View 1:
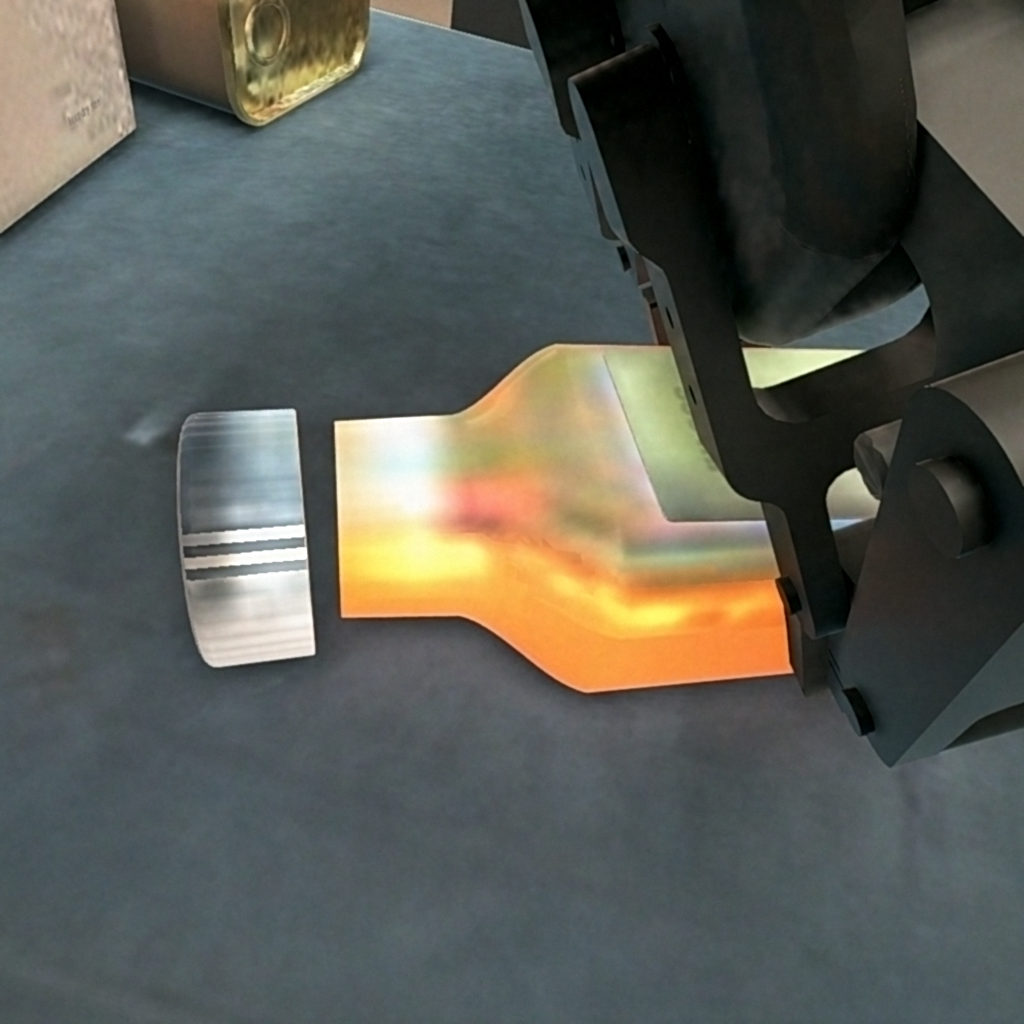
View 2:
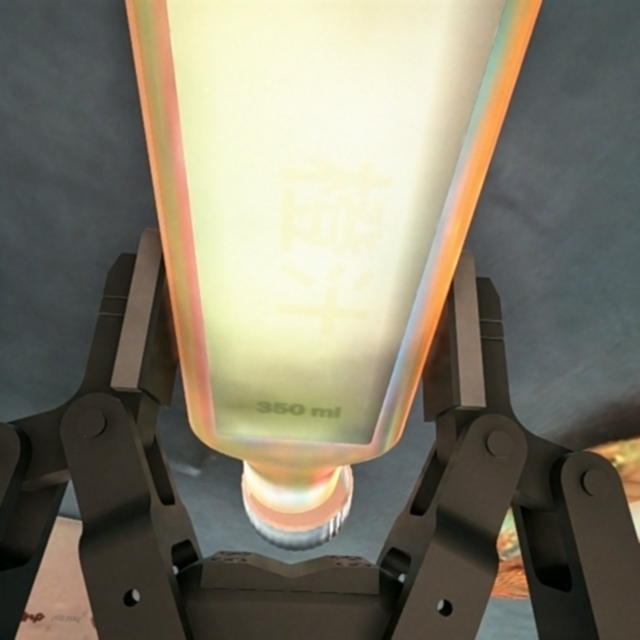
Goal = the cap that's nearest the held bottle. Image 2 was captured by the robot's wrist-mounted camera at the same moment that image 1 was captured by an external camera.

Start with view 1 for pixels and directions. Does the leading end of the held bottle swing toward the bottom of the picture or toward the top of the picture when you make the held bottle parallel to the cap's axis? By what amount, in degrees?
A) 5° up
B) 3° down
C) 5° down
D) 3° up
B
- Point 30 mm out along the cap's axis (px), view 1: (480, 516)
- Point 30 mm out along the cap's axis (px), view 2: (296, 426)
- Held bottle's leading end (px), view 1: (338, 519)

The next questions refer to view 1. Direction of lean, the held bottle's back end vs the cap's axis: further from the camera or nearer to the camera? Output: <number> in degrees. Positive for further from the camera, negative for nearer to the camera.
-2

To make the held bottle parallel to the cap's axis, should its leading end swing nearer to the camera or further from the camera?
Nearer
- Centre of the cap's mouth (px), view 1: (304, 531)

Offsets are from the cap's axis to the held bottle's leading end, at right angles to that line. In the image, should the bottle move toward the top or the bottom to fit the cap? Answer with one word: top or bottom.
bottom
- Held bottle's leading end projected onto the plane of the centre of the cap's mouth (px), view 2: (292, 477)
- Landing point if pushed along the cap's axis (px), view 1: (304, 522)
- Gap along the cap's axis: 6 mm
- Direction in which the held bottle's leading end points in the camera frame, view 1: [-0.97, 0.03, -0.23]
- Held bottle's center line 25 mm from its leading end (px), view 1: (482, 514)
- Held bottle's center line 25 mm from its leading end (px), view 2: (295, 426)
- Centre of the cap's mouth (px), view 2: (297, 477)
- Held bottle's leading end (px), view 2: (292, 468)
